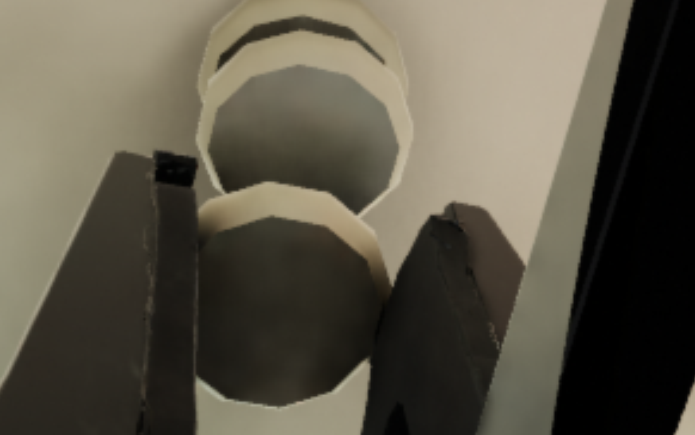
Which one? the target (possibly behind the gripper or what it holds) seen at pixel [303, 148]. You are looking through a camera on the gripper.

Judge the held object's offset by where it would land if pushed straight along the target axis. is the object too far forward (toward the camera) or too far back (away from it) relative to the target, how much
too far back, 3.7 mm
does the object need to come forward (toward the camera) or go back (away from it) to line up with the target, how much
forward, 3.7 mm
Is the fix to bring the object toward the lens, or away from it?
Toward the lens, 3.7 mm.
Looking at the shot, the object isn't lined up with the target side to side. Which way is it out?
Left
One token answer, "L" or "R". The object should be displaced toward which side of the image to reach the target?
R
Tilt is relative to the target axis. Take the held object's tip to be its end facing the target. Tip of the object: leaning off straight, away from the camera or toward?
Away
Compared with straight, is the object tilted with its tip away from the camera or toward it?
It's tilted with its tip away from the camera.
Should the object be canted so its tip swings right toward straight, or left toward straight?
Right
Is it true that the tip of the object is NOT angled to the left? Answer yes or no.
no
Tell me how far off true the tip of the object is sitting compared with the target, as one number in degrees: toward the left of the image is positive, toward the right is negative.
5.1°
